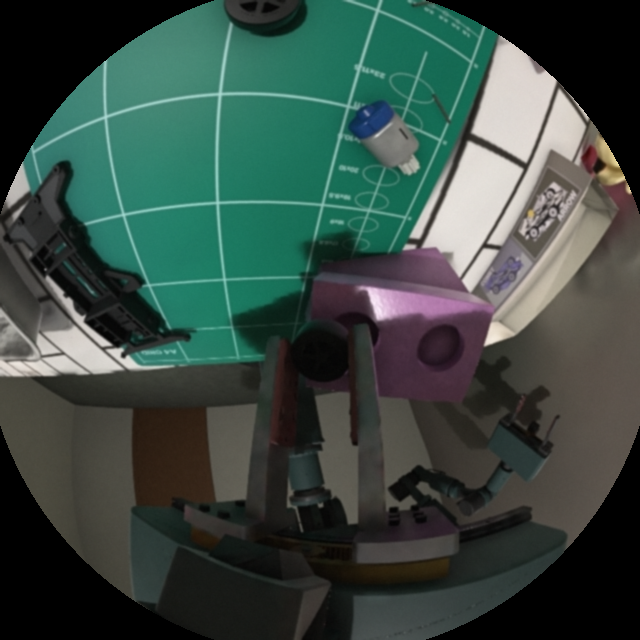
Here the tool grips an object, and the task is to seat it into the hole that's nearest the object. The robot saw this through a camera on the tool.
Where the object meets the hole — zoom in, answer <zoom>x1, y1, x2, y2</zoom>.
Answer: <zoom>230, 270, 410, 450</zoom>
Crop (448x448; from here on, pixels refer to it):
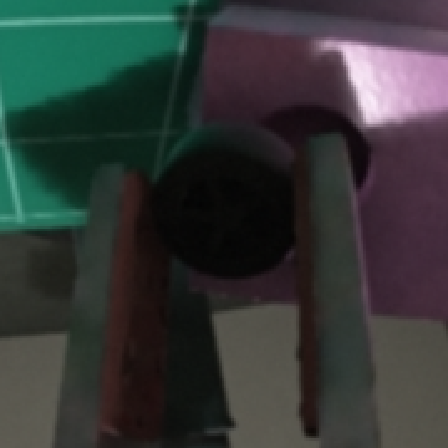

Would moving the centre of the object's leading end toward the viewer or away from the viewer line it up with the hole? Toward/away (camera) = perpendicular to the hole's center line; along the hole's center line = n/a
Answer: Away

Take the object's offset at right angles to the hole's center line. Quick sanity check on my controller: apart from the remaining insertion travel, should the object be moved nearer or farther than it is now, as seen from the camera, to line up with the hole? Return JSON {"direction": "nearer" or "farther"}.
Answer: {"direction": "farther"}

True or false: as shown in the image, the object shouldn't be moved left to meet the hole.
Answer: True

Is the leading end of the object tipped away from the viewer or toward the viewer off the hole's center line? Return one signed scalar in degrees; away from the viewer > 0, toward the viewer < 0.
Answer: -3
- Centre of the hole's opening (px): [305, 170]
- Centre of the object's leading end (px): [236, 185]
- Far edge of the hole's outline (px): [291, 229]
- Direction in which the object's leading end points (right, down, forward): [0.18, -0.37, 0.91]
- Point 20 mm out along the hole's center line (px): [301, 218]
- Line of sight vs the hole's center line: 23°
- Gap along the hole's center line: 15 mm
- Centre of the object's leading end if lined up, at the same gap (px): [302, 204]
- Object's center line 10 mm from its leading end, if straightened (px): [226, 212]
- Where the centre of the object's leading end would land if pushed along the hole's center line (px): [246, 154]
